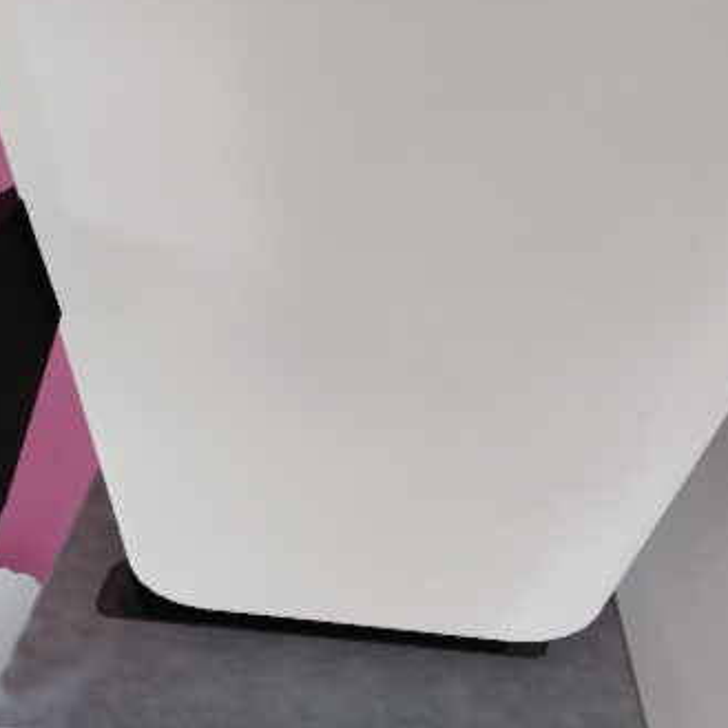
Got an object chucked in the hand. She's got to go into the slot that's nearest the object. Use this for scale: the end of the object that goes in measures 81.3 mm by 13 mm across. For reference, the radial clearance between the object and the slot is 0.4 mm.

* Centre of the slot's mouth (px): (328, 605)
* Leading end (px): (364, 604)
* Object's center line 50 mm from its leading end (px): (395, 399)
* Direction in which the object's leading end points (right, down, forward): [-0.09, 0.64, 0.77]
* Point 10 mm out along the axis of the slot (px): (331, 577)
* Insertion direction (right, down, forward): [-0.10, 0.64, 0.76]
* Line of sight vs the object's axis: 32 deg
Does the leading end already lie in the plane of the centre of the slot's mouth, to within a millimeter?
No
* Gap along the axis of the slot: 6.8 mm
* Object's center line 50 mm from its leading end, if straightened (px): (400, 396)
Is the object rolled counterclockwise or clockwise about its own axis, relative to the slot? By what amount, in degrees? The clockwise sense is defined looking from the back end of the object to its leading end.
Clockwise, 1 deg
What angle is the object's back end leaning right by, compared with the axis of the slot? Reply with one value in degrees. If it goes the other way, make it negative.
-1
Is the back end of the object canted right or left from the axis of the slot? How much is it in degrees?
Left, 1 deg
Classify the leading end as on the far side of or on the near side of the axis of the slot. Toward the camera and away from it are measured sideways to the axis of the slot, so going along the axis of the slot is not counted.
Near side
